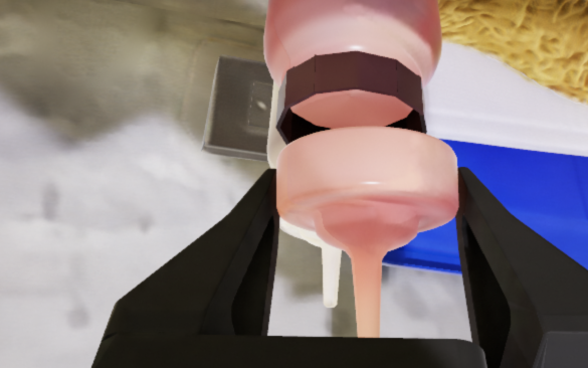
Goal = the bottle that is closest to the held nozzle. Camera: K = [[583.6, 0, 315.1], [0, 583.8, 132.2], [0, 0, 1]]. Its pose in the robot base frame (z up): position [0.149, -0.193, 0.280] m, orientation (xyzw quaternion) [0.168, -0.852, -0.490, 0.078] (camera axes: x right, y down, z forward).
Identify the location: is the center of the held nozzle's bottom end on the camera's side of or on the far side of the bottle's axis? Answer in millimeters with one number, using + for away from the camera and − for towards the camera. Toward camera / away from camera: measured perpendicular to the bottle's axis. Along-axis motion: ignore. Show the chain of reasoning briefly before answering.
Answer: Leading end at [365, 161], bottle at [351, 130]
Gap along the axis ≈ 17.4 mm
Pushed straight on, it lands at [365, 113]
Its miss has a component of 17.4 px towards the camera
Scale that way ≈ 1.61 px/mm
Offset = 17.4 / 1.61 = 10.8 mm
So: -10.8
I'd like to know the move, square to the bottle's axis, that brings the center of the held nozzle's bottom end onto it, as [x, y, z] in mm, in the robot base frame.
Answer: [-0.5, 11.7, 0.0]
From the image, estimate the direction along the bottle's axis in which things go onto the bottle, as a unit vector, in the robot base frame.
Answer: [0.00, 0.00, -1.00]
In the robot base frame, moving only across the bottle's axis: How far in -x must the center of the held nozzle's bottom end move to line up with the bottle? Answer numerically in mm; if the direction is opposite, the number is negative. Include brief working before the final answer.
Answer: Move right ≈ -4.5 mm, along [-0.91, -0.42, 0.00]
Move away from the camera ≈ 10.8 mm, along [-0.42, 0.91, 0.00]
x: -4.5 × -0.91 + 10.8 × -0.42 = -0.4 mm
So: 0.4
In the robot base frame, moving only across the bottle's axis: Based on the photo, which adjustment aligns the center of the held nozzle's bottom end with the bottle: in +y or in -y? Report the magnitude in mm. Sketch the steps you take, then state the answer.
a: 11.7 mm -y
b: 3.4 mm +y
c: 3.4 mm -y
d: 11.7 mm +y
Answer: Move right ≈ -4.5 mm, along [-0.91, -0.42, 0.00]
Move away from the camera ≈ 10.8 mm, along [-0.42, 0.91, 0.00]
y: -4.5 × -0.42 + 10.8 × 0.91 = 11.7 mm
So: d
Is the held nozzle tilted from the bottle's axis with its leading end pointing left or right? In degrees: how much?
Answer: 0 degrees
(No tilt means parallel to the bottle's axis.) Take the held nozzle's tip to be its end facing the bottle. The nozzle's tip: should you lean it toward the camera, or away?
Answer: away
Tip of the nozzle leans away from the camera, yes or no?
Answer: No
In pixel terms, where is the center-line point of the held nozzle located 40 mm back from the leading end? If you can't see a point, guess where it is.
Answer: [368, 298]
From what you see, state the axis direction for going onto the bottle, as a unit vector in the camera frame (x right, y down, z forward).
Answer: [0.03, -0.86, 0.51]
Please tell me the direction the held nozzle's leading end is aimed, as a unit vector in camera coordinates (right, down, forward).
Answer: [0.02, -0.92, 0.38]
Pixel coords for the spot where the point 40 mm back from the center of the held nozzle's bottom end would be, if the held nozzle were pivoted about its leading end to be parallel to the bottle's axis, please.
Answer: [367, 294]
